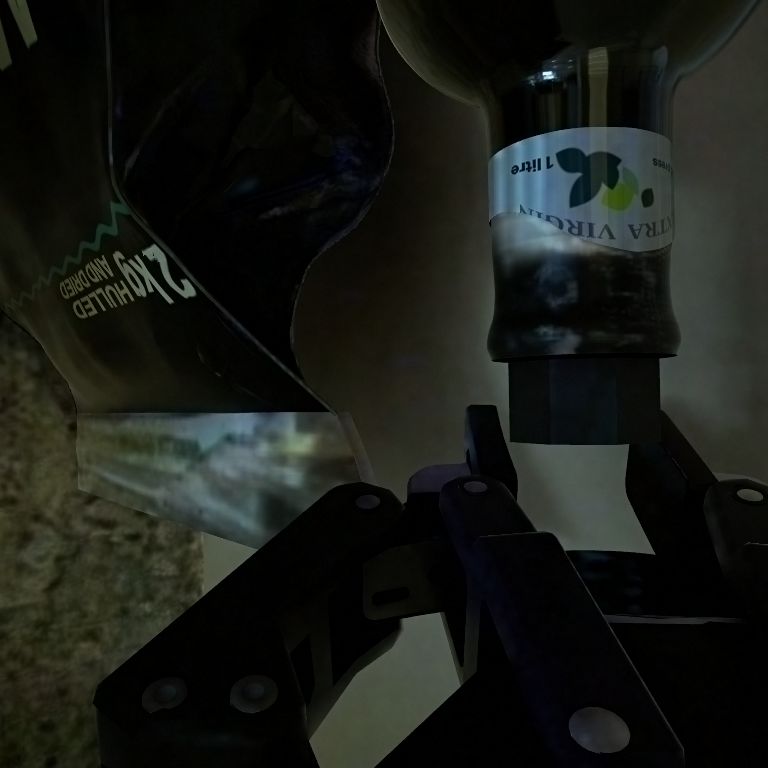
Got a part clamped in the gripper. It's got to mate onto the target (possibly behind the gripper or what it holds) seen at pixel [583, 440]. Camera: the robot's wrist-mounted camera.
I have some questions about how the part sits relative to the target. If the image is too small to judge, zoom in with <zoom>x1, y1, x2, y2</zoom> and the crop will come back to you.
<zoom>410, 390, 680, 660</zoom>
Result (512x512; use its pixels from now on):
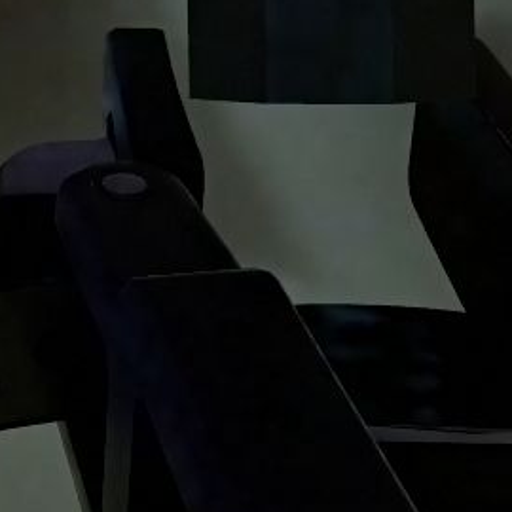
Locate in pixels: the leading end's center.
x=352, y=331
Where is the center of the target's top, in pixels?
x=328, y=95
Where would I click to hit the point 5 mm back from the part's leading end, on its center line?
x=355, y=385
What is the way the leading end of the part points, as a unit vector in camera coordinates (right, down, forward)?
[0.06, -0.93, 0.36]
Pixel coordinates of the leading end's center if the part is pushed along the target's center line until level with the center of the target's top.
x=347, y=93
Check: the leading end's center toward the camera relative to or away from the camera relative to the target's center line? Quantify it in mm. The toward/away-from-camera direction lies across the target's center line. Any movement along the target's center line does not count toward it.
Can't tell exactly from this view: probably between 6.0 mm toward and 7.0 mm away. I'd look again from closer, or from another side.
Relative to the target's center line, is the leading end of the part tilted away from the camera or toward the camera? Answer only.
Away
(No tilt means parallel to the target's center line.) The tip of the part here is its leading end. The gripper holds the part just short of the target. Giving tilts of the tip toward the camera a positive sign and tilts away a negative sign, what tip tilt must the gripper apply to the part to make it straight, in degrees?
+21°
